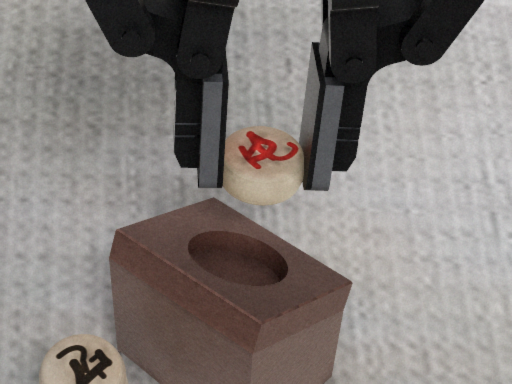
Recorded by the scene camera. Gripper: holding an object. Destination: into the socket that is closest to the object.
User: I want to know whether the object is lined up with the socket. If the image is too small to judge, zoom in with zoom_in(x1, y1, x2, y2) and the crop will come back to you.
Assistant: zoom_in(110, 150, 330, 370)
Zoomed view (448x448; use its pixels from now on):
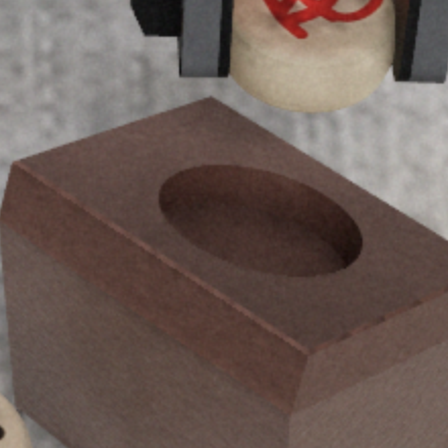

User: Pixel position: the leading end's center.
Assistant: (304, 60)

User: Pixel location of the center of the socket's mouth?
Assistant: (261, 219)

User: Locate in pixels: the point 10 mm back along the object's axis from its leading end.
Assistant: (310, 7)

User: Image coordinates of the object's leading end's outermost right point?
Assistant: (387, 76)

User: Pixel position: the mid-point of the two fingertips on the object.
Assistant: (310, 4)

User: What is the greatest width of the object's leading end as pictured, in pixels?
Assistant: 167 px

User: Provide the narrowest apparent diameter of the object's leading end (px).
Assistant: 113 px

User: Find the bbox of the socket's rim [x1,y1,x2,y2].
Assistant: [159, 164, 362, 276]

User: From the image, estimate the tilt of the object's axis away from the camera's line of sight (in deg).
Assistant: 48°

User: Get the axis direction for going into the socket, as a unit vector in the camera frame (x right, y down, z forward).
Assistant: [-0.25, 0.87, 0.43]

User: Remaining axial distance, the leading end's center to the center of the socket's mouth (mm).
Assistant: 25 mm

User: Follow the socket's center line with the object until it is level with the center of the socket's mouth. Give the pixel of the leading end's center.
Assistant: (261, 209)

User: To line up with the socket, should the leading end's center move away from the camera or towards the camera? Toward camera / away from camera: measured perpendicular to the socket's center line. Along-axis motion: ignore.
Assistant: Towards

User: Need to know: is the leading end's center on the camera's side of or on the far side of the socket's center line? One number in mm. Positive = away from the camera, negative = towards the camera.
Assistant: 3

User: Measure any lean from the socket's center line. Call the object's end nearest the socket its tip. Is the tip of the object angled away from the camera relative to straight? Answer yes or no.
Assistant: yes

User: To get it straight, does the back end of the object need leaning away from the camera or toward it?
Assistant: Away from the camera

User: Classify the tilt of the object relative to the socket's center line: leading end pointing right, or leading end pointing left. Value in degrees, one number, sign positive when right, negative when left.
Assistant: 7

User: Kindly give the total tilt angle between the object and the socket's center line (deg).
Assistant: 19°
